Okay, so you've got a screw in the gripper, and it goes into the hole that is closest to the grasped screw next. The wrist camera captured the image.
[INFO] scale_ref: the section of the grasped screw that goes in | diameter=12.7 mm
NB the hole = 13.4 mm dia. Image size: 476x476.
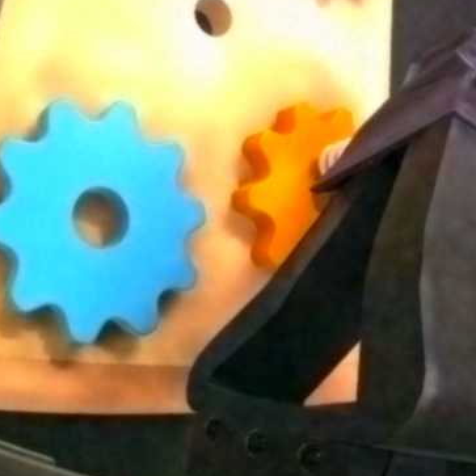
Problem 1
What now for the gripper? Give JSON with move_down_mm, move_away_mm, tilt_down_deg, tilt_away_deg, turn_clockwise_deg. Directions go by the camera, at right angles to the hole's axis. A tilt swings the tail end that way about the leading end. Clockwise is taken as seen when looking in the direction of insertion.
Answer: {"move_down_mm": 8.4, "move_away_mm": 0.3, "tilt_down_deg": 2, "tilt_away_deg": 3, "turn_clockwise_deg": 0}
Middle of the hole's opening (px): x=331, y=196
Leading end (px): x=332, y=164
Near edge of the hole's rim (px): x=312, y=201
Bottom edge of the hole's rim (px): x=337, y=220
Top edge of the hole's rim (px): x=326, y=172
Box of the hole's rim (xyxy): [312, 172, 350, 221]
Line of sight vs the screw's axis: 38°
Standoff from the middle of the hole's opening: 3.7 mm
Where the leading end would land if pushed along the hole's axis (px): x=323, y=166
